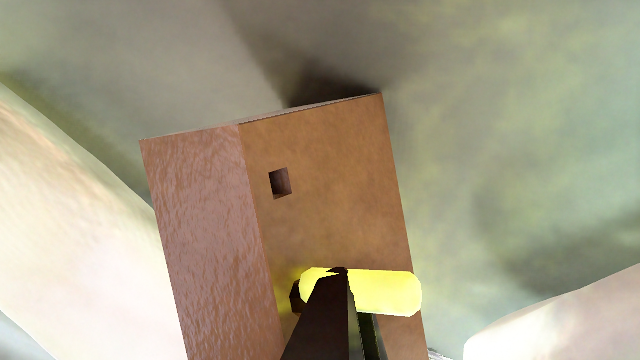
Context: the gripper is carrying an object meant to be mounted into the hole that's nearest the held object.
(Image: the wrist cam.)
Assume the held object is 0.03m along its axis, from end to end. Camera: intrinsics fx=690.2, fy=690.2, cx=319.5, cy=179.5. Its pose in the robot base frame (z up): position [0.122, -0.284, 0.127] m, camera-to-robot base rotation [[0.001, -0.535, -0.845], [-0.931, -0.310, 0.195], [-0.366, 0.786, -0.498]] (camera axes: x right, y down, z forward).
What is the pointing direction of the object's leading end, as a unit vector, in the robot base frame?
[-0.58, 0.82, -0.01]

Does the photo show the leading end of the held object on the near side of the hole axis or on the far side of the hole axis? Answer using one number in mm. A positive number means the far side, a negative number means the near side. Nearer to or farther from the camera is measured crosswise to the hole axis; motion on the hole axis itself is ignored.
0.6

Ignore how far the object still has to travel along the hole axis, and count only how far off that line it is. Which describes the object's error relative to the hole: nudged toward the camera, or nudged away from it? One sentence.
It's nudged away from the camera.

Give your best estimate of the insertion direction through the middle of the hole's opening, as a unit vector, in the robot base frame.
[-0.58, 0.81, 0.00]

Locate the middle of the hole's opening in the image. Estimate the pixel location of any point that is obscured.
[303, 297]

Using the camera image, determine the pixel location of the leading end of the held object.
[306, 286]

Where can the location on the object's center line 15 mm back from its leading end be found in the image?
[358, 290]

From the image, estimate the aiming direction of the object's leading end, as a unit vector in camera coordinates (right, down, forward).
[-0.76, 0.05, 0.65]

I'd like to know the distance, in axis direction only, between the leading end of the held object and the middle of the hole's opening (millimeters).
0.2 mm

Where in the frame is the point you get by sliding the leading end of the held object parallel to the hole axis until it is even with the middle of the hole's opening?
[305, 286]

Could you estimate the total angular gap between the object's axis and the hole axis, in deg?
0.4 deg
